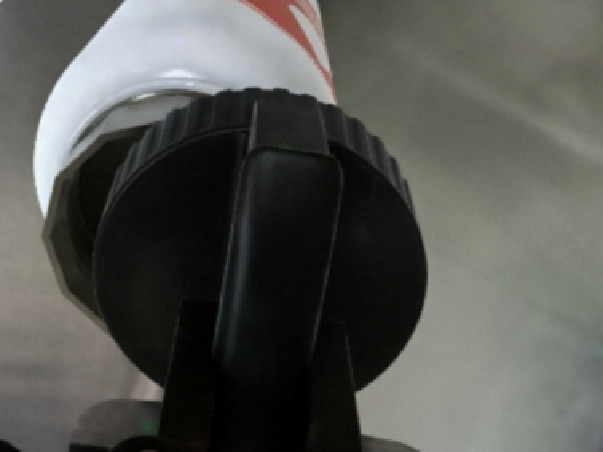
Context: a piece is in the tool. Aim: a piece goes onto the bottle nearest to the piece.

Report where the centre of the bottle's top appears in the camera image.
[169, 243]
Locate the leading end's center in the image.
[259, 234]
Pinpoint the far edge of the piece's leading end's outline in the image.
[235, 361]
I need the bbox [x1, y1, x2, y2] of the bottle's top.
[45, 121, 297, 351]
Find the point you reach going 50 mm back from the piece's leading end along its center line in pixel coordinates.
[255, 365]
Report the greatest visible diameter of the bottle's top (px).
255 px
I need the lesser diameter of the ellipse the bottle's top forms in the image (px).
227 px
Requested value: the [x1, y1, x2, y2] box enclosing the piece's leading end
[106, 85, 415, 363]
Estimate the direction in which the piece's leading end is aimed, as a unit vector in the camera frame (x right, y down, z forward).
[0.06, -0.43, 0.90]
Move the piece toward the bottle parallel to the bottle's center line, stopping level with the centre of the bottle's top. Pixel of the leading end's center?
[260, 213]
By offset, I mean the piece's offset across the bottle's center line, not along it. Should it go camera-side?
No.
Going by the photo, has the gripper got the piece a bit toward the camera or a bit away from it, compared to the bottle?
A bit toward the camera, 12 mm.
